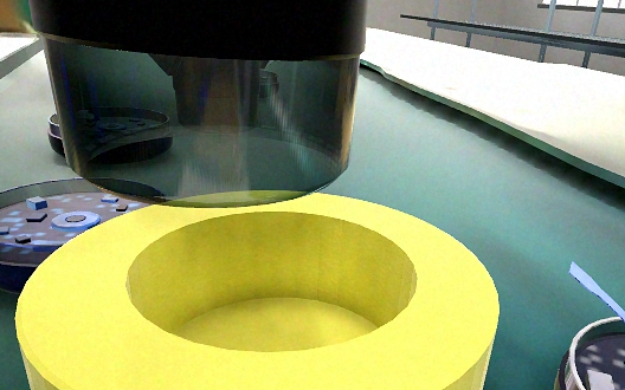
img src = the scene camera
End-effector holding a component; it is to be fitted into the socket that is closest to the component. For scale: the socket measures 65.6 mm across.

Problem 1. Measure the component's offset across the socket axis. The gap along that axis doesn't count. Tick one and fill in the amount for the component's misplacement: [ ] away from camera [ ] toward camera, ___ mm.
Away from camera, 8 mm
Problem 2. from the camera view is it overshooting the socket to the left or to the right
to the left
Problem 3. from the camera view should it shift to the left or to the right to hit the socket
to the right
